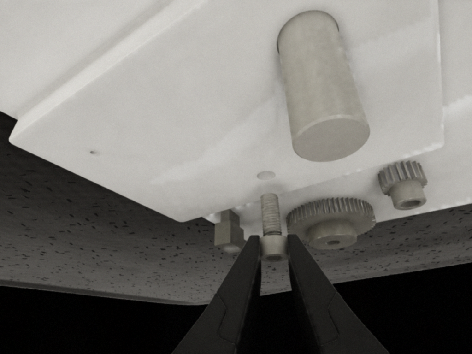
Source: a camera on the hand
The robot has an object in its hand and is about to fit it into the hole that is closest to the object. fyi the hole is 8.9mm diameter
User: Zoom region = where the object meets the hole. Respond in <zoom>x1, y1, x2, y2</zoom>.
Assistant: <zoom>200, 150, 330, 280</zoom>
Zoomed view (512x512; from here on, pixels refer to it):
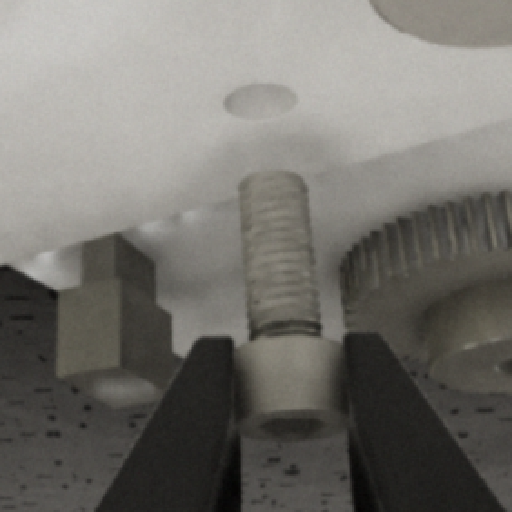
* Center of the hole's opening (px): (260, 103)
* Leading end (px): (272, 185)
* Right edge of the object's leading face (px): (308, 183)
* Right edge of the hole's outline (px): (297, 100)
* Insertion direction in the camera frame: [-0.01, -0.86, 0.52]
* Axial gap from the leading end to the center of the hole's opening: 13 mm
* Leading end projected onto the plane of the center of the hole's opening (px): (265, 95)
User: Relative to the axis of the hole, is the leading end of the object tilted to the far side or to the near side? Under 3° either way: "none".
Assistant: none
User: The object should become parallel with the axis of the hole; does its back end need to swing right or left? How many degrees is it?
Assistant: 0°
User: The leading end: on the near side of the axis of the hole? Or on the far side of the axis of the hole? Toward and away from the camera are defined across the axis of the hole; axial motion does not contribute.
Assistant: Near side
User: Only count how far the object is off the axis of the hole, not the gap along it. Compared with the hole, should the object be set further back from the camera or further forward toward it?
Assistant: Further back
